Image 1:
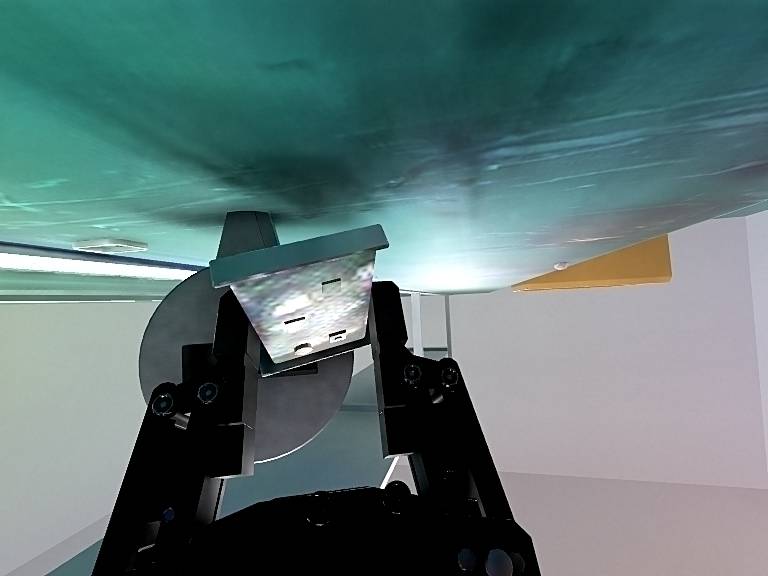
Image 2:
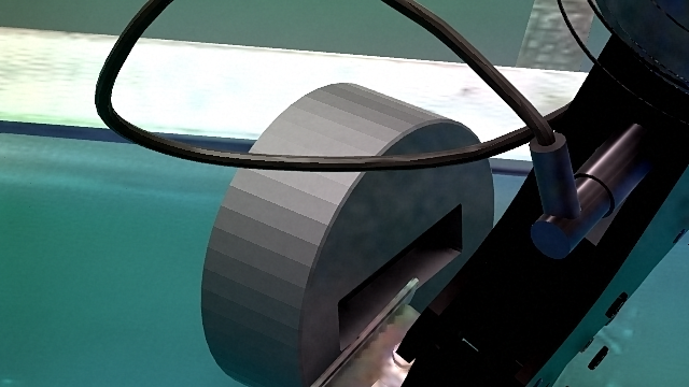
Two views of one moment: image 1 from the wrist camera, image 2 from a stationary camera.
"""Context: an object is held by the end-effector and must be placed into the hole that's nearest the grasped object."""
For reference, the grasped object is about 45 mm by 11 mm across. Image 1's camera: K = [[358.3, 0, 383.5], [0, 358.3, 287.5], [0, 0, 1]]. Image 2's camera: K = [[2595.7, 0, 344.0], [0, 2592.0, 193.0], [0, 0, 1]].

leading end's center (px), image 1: (319, 346)
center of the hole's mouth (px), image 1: (252, 359)
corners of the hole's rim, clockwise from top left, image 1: (181, 344), (316, 336), (318, 373), (182, 385)
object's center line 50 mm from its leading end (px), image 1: (308, 280)
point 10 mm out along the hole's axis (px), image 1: (247, 364)
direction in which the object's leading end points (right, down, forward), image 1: [-0.09, 0.48, 0.87]
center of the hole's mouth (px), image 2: (402, 275)
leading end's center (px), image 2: (350, 348)
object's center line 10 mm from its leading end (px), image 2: (384, 376)
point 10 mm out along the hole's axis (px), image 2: (436, 290)
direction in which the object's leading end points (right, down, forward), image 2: [-0.77, -0.62, 0.18]
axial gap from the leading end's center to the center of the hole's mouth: 4.0 mm
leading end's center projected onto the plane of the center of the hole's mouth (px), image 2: (337, 342)
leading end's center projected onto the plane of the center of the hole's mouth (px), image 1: (319, 345)

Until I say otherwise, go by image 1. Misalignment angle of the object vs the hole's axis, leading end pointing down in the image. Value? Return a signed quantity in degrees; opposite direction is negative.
26.1

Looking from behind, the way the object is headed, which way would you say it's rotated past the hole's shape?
Counterclockwise.

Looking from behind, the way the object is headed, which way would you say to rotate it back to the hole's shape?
Clockwise.

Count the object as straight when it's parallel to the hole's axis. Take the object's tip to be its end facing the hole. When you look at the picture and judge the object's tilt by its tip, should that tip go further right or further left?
The tip should go further left.

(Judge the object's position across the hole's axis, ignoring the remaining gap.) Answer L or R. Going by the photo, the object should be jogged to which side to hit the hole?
L

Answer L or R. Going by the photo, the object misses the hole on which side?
R

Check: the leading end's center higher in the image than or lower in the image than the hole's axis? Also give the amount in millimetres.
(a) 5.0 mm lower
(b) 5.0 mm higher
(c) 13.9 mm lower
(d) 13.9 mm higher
b

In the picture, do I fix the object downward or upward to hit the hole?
Fix it downward in the picture.

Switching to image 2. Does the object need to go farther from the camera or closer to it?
Farther from the camera, by 15.6 mm.

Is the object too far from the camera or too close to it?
Too close to the camera, by 15.6 mm.

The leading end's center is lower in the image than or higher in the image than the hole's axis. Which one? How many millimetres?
lower, 20.2 mm

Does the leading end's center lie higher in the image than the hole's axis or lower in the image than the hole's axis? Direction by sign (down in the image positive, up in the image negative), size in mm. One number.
20.2
